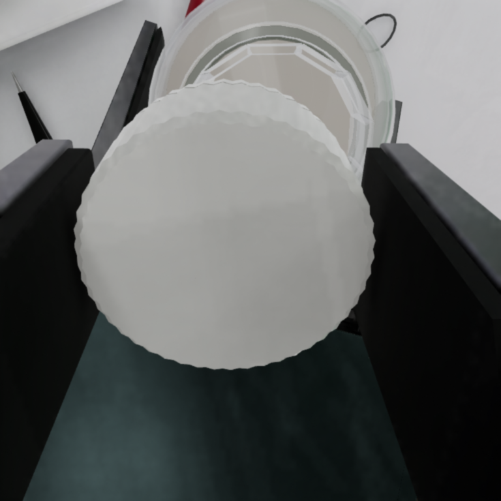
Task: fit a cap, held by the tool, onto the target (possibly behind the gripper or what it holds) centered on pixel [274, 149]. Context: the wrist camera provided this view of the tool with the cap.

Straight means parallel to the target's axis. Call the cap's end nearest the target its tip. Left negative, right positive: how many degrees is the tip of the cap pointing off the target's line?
-3°
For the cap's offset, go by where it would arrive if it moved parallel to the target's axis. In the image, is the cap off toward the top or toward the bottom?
Bottom
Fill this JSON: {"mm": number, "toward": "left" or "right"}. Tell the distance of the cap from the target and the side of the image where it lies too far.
{"mm": 7.3, "toward": "left"}
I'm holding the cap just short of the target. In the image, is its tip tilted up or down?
Up
